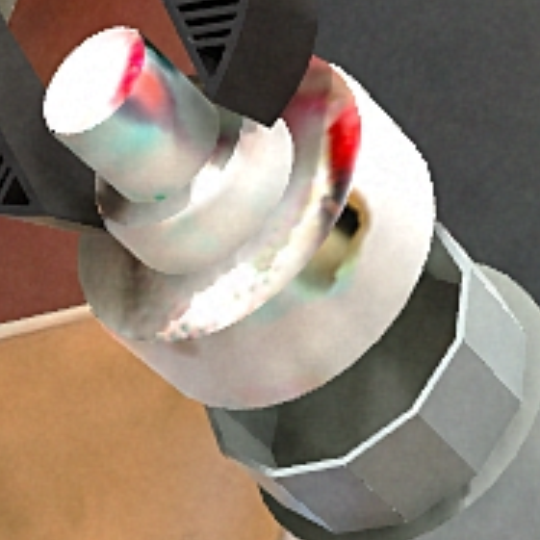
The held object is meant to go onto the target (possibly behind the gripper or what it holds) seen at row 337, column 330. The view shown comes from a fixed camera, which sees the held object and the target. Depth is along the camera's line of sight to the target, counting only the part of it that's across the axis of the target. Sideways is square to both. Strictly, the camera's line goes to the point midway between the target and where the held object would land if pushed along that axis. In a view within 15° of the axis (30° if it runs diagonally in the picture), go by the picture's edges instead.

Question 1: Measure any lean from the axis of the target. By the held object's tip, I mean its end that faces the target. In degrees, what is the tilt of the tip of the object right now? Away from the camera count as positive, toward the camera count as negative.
+7°

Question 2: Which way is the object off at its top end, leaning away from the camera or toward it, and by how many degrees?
Toward the camera, 7°

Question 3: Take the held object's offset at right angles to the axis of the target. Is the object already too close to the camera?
No

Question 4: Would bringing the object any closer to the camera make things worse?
No
